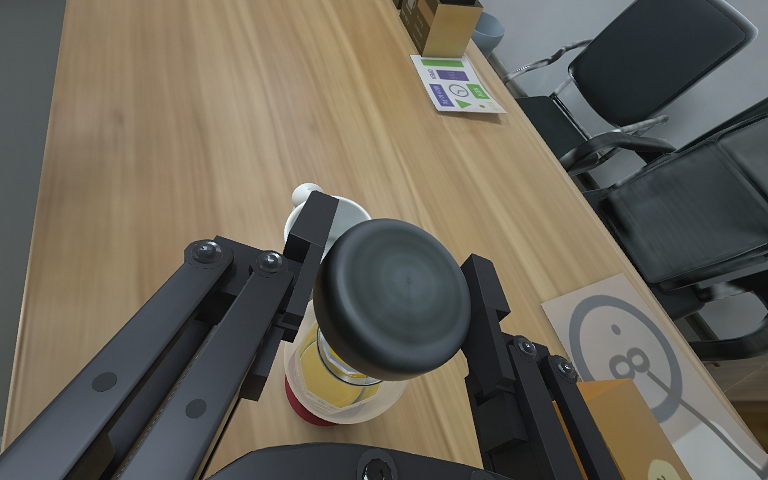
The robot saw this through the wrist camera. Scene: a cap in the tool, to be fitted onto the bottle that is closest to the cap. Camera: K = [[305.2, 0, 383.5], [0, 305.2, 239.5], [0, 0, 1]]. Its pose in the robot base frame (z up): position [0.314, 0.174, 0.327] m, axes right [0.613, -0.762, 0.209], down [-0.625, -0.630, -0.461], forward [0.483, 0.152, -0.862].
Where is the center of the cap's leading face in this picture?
[386, 300]
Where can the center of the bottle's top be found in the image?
[364, 327]
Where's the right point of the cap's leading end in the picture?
[449, 310]
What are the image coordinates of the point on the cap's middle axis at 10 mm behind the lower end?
[403, 286]
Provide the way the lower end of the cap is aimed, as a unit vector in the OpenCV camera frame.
[-0.42, 0.51, 0.75]
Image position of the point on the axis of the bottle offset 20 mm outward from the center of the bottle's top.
[372, 315]
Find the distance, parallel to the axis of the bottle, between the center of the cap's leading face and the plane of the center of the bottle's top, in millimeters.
Unclear when looking along the axis: roughly 35 to 49 mm. A side view would help.
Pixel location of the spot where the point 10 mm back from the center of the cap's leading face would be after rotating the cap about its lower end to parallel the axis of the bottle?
[395, 288]
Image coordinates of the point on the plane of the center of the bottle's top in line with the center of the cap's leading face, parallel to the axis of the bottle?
[361, 333]
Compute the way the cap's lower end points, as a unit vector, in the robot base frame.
[-0.21, 0.12, -0.97]
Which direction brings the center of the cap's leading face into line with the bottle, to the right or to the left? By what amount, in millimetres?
Right, 0.9 mm
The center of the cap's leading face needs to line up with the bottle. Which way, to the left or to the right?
Right
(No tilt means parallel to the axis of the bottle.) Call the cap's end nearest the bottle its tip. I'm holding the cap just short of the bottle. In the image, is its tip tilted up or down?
Down
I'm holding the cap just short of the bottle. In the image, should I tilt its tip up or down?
Up
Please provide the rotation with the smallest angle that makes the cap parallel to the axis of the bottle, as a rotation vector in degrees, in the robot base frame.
[-7, -12, 0]
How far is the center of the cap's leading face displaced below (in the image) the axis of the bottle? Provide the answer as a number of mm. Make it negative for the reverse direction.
2.7
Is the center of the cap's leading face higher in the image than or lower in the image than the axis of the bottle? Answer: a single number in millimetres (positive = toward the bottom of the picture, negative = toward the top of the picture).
2.7
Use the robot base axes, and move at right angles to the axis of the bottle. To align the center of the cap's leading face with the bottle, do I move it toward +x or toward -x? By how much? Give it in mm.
+x, 2.7 mm
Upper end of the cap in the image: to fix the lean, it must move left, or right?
left
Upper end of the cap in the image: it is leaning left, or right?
right
